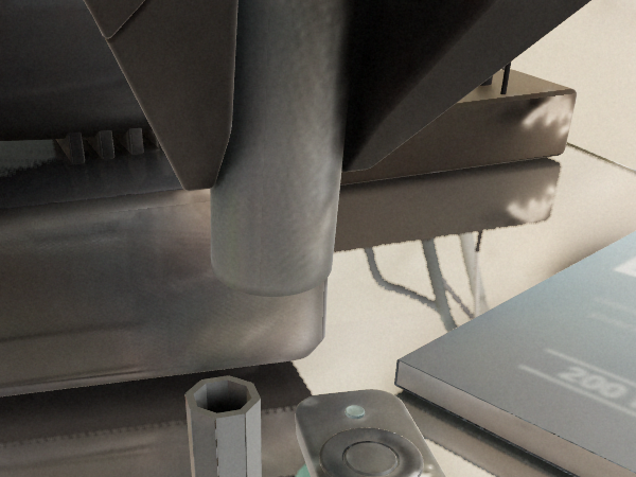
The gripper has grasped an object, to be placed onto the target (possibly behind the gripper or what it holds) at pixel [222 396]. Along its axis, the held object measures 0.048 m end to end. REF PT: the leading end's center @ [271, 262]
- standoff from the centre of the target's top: 26.4 mm
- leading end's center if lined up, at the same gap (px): [215, 249]
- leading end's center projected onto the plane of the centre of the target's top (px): [271, 413]
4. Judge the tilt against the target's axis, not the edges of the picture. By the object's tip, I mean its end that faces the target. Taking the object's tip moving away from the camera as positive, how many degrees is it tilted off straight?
8°
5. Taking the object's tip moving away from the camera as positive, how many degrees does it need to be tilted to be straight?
-8°
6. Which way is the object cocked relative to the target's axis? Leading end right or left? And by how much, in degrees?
2° left
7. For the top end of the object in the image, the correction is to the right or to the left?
left
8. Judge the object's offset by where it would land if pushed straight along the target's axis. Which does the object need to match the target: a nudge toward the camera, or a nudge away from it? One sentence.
It needs a nudge away from the camera.
